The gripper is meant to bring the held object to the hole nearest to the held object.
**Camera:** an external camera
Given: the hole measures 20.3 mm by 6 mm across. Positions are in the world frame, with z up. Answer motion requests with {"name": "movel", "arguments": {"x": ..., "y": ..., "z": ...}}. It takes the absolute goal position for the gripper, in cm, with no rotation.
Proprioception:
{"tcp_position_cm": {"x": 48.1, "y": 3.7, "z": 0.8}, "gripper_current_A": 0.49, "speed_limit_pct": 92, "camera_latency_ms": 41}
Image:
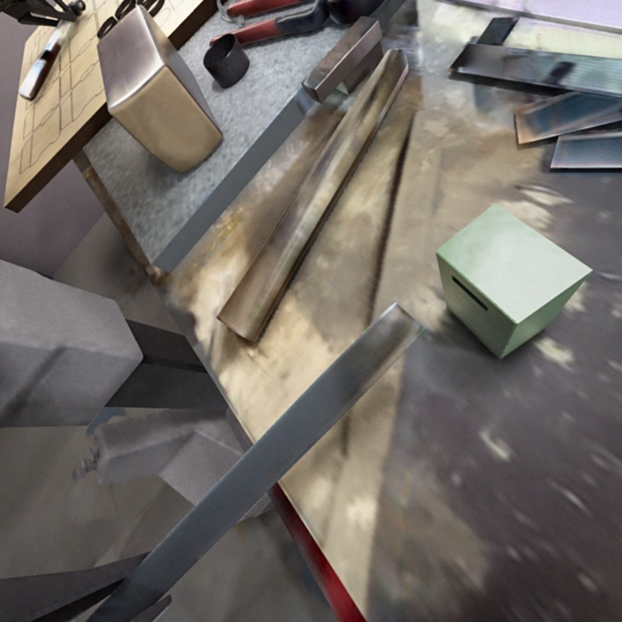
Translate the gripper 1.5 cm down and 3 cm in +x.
{"name": "movel", "arguments": {"x": 51.1, "y": 3.7, "z": -0.7}}
